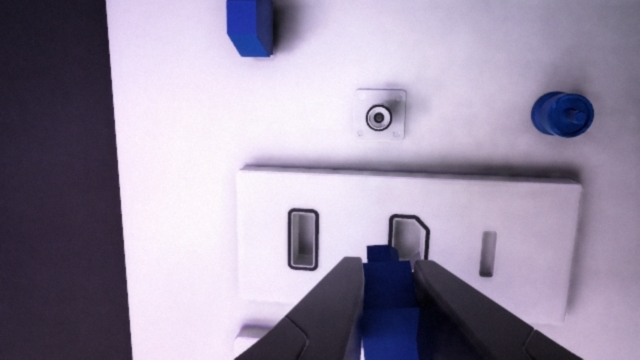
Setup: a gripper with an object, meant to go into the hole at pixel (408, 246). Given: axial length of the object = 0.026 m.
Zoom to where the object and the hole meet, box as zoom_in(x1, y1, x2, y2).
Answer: zoom_in(220, 90, 490, 360)
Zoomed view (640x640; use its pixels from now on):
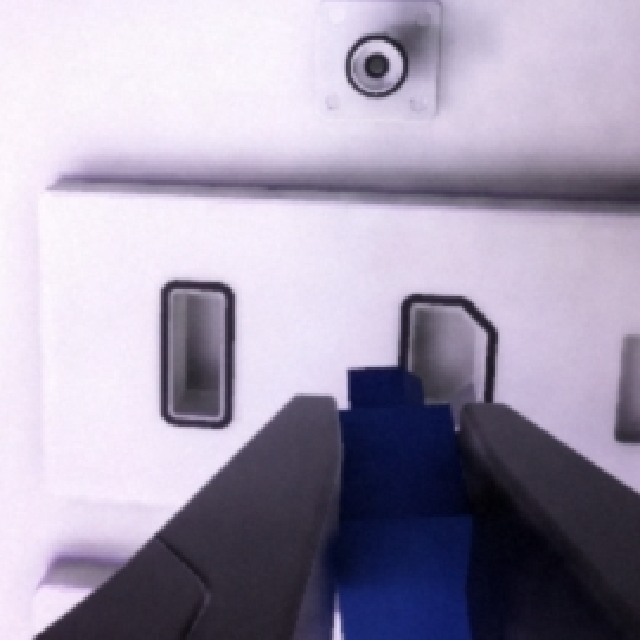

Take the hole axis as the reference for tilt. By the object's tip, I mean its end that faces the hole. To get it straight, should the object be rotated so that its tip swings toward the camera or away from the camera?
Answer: Away from the camera

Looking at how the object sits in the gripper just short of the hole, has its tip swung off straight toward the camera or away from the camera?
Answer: Its tip has swung 15° toward the camera.

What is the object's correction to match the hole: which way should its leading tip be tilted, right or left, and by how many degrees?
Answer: Right, 3 degrees

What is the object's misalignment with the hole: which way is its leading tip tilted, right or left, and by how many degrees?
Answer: Left, 3 degrees

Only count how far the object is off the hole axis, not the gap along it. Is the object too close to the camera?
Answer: Yes.

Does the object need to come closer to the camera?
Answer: No.

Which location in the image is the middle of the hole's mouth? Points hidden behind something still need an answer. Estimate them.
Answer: (446, 370)

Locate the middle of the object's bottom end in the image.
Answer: (387, 428)

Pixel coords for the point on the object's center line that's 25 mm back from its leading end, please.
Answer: (405, 598)

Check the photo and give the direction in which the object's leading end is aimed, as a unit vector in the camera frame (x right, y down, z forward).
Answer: [0.06, -0.44, 0.89]

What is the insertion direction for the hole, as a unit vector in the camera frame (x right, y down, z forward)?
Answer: [0.14, -0.20, 0.97]

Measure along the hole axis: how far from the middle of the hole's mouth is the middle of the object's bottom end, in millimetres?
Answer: 38.1 mm

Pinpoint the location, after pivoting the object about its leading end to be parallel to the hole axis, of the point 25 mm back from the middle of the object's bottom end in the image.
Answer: (387, 537)

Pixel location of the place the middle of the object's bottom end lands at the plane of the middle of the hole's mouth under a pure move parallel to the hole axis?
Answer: (388, 326)

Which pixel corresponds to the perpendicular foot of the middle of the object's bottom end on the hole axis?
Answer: (463, 485)
